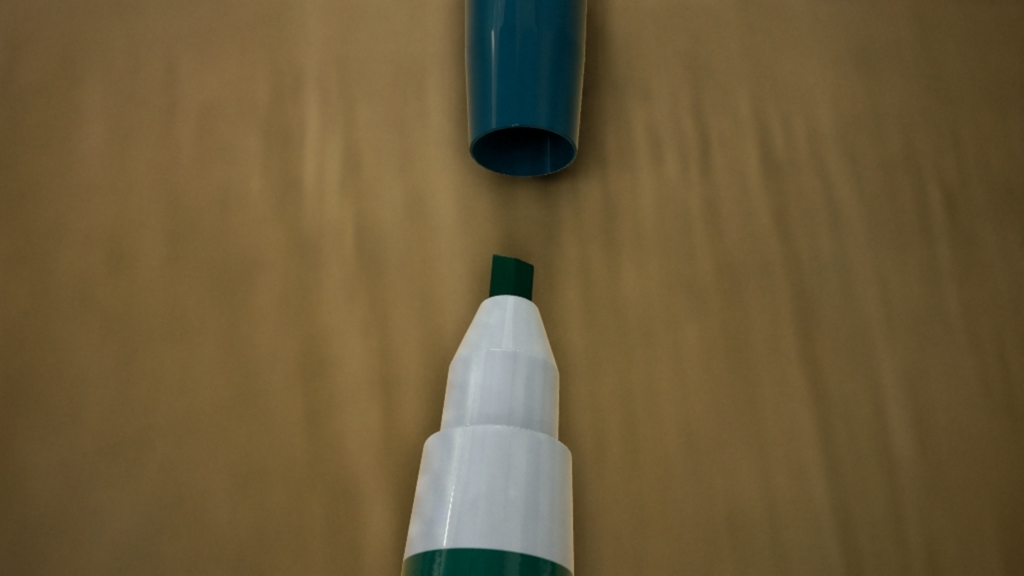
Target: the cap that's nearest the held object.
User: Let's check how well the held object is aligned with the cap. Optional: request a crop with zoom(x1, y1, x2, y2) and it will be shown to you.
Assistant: zoom(260, 0, 800, 540)
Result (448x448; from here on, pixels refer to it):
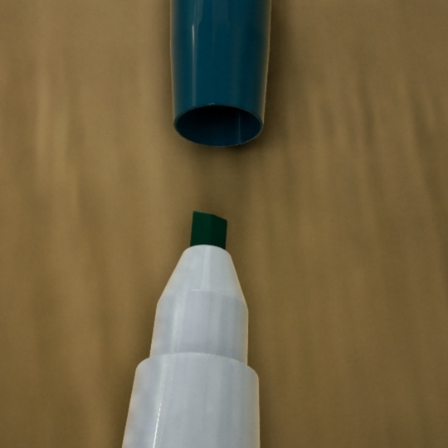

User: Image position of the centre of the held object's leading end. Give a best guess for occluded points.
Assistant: (206, 209)

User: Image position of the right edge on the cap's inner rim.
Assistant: (260, 127)

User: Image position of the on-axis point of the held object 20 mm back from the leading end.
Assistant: (195, 343)

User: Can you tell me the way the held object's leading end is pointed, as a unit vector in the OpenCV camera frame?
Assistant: [0.07, -0.88, 0.47]

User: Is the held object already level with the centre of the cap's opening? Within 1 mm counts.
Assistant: No

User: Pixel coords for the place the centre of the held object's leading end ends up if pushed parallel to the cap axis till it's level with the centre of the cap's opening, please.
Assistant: (209, 96)

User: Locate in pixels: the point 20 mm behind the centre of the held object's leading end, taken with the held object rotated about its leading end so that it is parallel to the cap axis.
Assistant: (203, 349)

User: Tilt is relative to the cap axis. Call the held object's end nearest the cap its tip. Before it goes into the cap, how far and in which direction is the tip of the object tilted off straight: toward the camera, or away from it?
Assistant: 6.3° away from the camera

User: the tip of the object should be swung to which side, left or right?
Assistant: left

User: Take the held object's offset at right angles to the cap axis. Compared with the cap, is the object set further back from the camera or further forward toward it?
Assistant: Further forward

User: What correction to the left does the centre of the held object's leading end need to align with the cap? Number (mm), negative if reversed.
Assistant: -1.4
